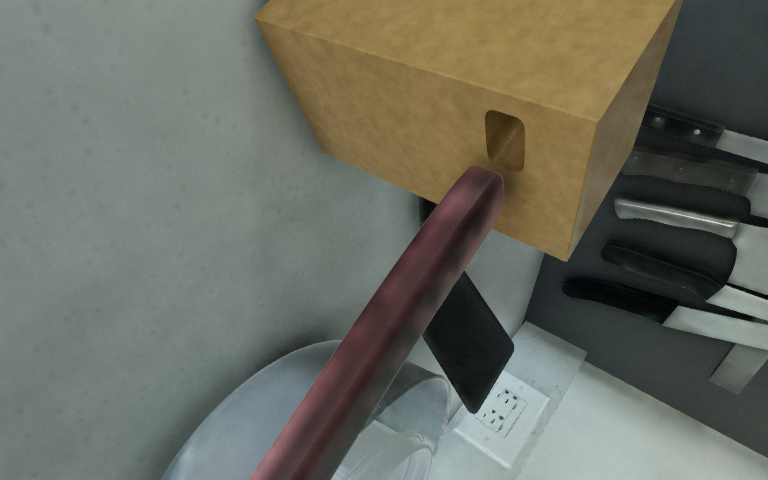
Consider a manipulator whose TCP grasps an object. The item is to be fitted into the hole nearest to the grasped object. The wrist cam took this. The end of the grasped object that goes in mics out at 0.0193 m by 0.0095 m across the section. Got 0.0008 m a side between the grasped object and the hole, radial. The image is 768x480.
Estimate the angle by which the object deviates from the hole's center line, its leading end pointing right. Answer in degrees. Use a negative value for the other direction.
0

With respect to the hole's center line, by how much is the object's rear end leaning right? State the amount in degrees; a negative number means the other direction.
0

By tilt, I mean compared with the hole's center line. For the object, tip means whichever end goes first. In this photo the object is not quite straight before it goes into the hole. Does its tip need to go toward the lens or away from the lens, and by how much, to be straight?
Away from the lens, 4°

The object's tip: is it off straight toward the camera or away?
Toward, by 4°.

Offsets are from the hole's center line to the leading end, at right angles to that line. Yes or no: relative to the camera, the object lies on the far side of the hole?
No
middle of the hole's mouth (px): (504,142)
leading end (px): (492,179)
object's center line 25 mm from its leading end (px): (435,262)
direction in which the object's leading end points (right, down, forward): [0.58, -0.79, 0.22]

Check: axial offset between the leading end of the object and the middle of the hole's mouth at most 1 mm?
no
